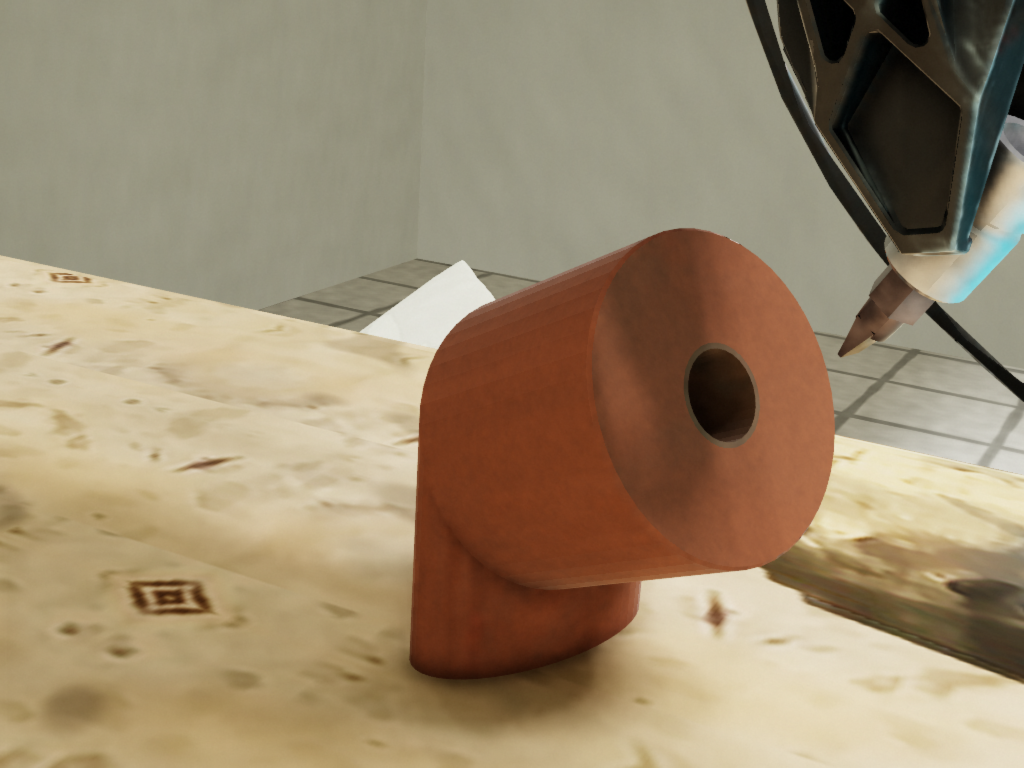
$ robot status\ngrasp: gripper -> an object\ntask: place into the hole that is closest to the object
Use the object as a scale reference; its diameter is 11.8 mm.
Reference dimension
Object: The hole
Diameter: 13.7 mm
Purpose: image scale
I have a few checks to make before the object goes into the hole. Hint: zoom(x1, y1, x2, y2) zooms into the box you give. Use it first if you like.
zoom(444, 20, 1024, 600)
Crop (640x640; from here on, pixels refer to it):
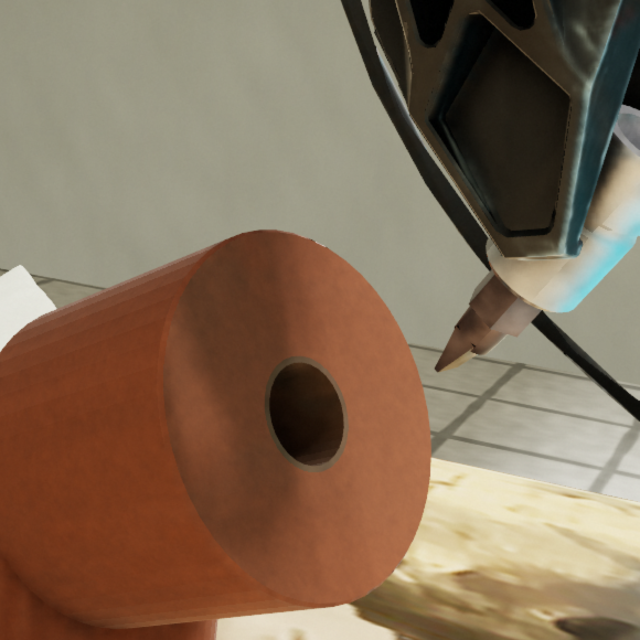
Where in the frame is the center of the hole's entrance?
(307, 413)
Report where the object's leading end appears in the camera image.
(446, 368)
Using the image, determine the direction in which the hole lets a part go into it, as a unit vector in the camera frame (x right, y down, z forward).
[-0.60, 0.19, 0.78]
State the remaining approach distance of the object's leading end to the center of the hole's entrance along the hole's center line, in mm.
24 mm
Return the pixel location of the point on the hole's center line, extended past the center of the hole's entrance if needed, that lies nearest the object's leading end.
(454, 376)
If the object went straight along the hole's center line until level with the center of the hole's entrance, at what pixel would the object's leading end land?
(299, 406)
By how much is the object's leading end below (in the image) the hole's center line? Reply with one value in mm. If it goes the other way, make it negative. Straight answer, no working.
-1
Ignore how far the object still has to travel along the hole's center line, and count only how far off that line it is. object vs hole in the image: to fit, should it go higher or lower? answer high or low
low
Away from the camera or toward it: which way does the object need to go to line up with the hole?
away
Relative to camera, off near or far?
Near
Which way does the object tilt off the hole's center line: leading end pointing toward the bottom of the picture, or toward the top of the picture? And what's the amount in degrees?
29 degrees down
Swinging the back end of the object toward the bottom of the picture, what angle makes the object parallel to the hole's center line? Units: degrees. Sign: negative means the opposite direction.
29
